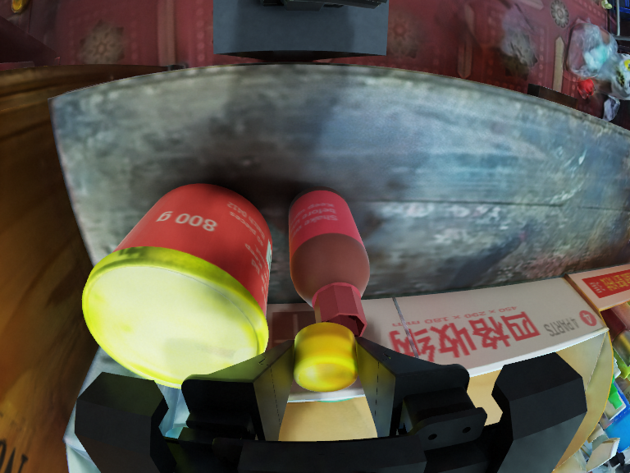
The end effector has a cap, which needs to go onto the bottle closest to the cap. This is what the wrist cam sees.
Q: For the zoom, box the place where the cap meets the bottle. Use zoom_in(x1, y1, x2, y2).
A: zoom_in(240, 270, 410, 440)
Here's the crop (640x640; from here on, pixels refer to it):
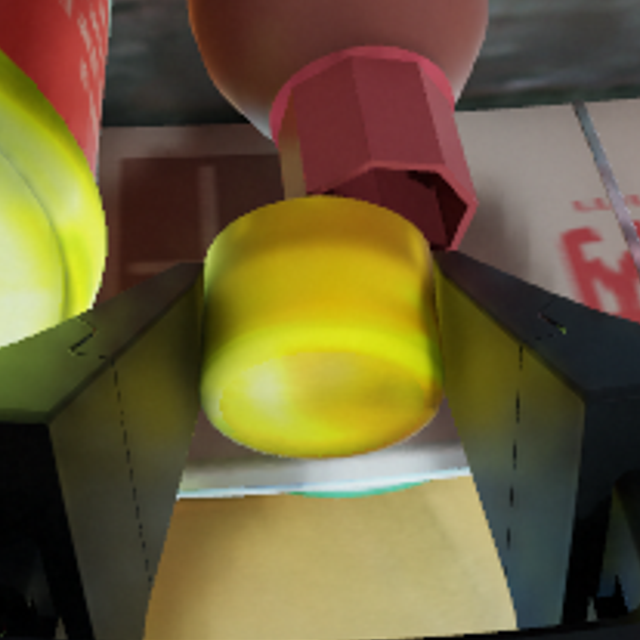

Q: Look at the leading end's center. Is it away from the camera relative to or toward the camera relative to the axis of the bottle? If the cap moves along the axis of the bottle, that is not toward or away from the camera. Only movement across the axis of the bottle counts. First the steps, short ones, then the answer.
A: Leading end at (318, 261), bottle at (384, 223)
Gap along the axis ≈ 2.2 mm
Pushed straight on, it lands at (317, 250)
Its miss has a component of 14.5 px away from the camera
Scale that way ≈ 4.16 px/mm
Offset = 14.5 / 4.16 = 3.5 mm
So: Away

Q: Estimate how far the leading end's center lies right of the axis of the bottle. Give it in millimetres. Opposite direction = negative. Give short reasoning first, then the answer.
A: Leading end at (318, 261), bottle at (384, 223)
Gap along the axis ≈ 2.2 mm
Pushed straight on, it lands at (317, 250)
Its miss has a component of 70.6 px left
Scale that way ≈ 6.61 px/mm
Offset = 70.6 / 6.61 = 10.7 mm
So: -10.7

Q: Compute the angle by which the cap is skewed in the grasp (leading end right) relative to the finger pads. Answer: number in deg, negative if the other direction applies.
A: 0

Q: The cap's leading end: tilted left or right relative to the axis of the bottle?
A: Right

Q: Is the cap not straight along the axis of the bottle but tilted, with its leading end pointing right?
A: Yes

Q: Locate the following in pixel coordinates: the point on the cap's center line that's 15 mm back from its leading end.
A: (320, 341)

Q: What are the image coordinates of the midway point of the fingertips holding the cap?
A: (329, 278)

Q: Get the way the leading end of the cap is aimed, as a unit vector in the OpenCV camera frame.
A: [0.00, -0.54, 0.84]

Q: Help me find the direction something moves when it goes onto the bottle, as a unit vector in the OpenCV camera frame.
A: [-0.09, -0.53, 0.85]
